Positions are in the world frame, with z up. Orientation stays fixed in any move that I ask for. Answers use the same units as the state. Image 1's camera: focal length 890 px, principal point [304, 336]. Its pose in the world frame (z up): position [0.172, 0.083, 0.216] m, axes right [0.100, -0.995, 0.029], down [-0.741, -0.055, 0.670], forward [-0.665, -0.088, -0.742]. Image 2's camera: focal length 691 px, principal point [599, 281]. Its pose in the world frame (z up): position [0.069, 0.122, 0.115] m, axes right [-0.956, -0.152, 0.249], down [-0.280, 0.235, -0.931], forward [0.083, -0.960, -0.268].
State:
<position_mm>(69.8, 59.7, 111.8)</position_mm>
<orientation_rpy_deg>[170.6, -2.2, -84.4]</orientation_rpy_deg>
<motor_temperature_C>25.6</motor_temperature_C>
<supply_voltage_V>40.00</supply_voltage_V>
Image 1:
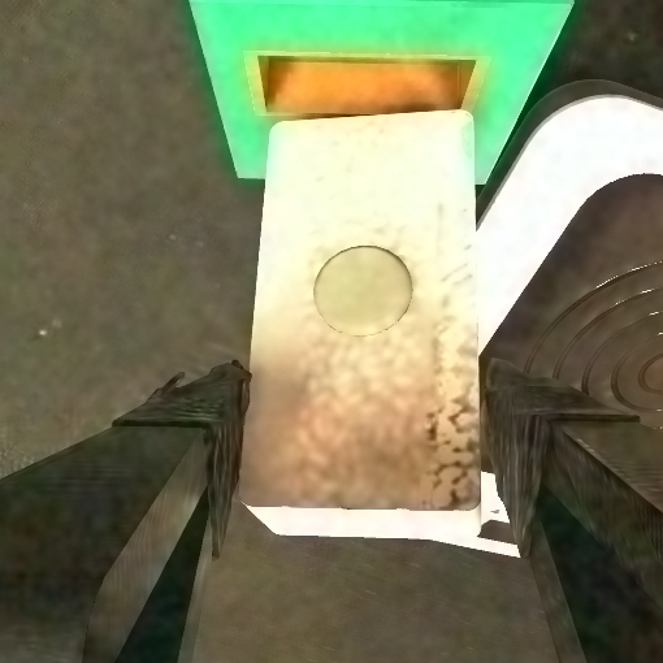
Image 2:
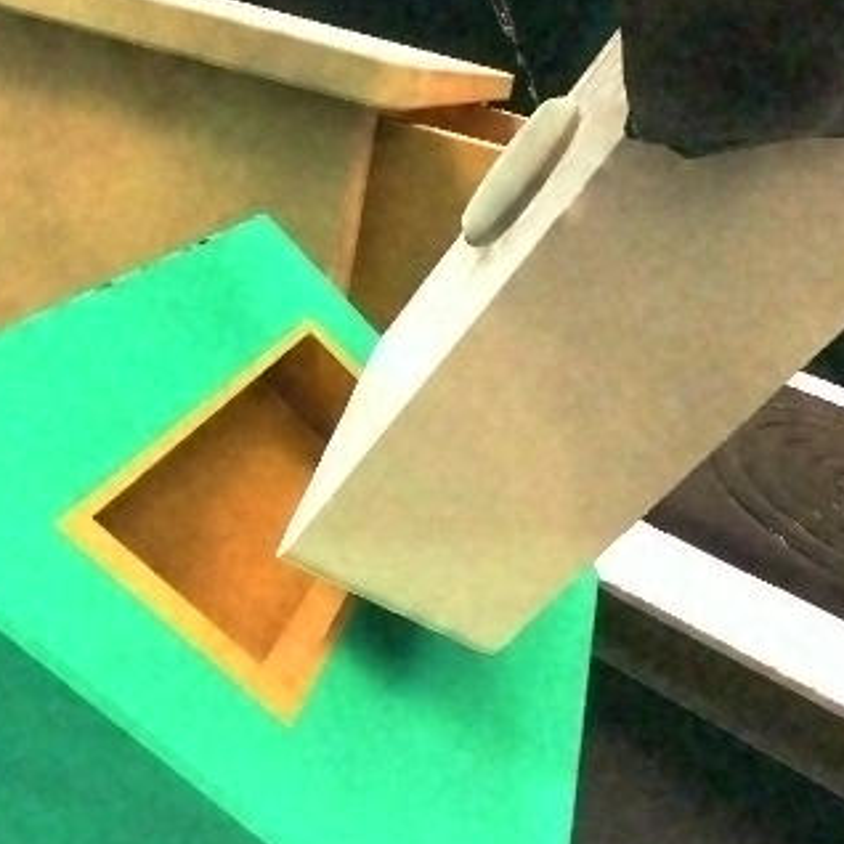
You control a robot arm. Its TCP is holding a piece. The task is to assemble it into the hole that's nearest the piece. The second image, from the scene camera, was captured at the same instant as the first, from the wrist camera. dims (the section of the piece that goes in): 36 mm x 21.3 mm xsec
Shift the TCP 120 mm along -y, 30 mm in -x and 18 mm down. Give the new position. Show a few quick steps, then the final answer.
Now at (69.8, 59.7, 111.8)
Move by (-30.0, -120.0, -18.0)
x: 69.8 - 30.0 = 39.8
y: 59.7 - 120.0 = -60.3
z: 111.8 - 18.0 = 93.8
So: (39.8, -60.3, 93.8)

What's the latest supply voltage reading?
40.00 V

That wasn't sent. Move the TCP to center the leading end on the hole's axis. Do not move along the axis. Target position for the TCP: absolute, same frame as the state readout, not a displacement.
(76.3, 63.6, 116.8)
